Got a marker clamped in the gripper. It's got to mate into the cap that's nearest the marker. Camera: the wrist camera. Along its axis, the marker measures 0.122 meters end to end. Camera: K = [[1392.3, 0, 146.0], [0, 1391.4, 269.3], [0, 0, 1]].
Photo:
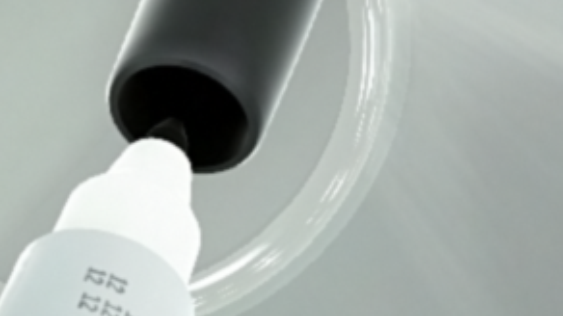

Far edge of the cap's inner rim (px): (164, 159)

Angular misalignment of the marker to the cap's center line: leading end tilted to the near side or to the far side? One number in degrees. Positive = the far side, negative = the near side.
+6
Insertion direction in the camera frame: [0.30, -0.74, 0.60]
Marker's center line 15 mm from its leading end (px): (133, 226)
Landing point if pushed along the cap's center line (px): (182, 104)

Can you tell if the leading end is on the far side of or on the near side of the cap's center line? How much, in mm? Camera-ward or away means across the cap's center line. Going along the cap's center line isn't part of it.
2 mm to the near side

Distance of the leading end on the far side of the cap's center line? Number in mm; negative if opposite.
-2
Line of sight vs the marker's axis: 41 degrees
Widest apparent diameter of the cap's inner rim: 137 px
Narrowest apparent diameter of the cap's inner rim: 94 px
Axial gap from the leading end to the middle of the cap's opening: 3 mm
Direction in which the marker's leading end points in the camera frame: [0.26, -0.68, 0.69]
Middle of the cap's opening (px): (182, 117)
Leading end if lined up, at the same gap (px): (174, 136)
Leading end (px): (174, 123)

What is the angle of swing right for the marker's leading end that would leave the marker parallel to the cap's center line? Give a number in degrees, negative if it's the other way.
+1
